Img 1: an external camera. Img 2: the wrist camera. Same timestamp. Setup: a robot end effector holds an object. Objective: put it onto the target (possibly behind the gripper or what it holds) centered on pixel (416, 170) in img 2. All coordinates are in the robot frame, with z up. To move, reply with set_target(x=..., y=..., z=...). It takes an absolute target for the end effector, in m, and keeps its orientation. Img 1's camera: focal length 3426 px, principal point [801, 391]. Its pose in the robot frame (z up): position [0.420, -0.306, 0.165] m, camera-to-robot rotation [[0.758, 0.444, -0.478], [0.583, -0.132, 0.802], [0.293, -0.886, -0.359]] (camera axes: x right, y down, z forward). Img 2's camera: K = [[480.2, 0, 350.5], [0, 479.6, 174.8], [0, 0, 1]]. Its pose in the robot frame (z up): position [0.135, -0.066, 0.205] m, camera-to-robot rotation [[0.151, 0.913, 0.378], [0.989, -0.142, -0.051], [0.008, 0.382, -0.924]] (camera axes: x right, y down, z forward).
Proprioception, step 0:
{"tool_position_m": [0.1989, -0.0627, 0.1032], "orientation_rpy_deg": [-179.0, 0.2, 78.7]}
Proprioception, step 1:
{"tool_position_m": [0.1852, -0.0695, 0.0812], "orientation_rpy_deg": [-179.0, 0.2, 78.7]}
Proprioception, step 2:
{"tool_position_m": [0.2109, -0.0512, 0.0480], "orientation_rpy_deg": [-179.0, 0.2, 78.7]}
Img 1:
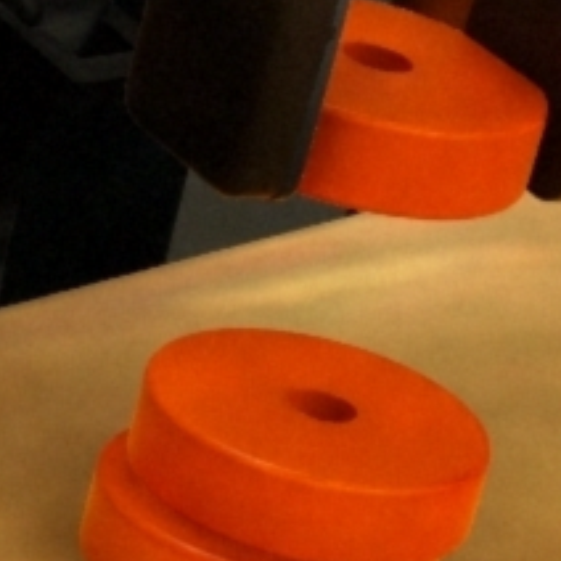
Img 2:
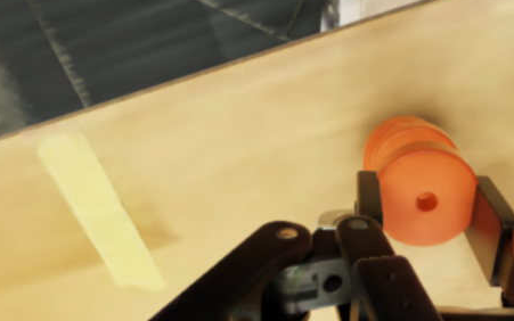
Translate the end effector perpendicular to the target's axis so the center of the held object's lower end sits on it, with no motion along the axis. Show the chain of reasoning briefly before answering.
Now at [0.2109, -0.0512, 0.0480]
Move by [0.0043, 0.0015, 0.0000]
x: 0.2109 + 0.0043 = 0.2152
y: -0.0512 + 0.0015 = -0.0497
z: 0.0480 + 0.0000 = 0.0480
Answer: set_target(x=0.2152, y=-0.0497, z=0.0480)
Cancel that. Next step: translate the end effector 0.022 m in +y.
set_target(x=0.2109, y=-0.0292, z=0.0480)
